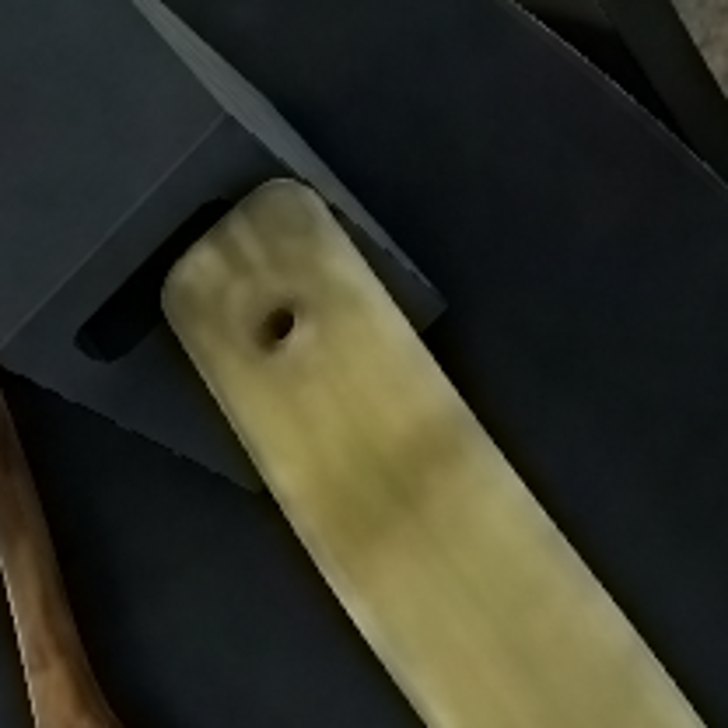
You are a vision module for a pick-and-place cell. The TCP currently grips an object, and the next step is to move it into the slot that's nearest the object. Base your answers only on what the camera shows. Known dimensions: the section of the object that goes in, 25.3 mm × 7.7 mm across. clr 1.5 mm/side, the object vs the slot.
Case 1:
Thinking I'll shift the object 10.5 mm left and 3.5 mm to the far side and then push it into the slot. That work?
Not yet. Tilt the object's back end 3.3° right, pivoting on its leading end. Then make that move, and push it straight in.
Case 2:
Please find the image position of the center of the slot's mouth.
(162, 282)
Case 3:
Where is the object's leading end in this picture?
(225, 230)
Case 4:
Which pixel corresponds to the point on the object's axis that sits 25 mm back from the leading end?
(317, 363)
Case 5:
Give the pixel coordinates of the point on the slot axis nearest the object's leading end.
(171, 294)
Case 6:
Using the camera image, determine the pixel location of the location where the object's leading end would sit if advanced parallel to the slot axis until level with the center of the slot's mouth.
(215, 218)
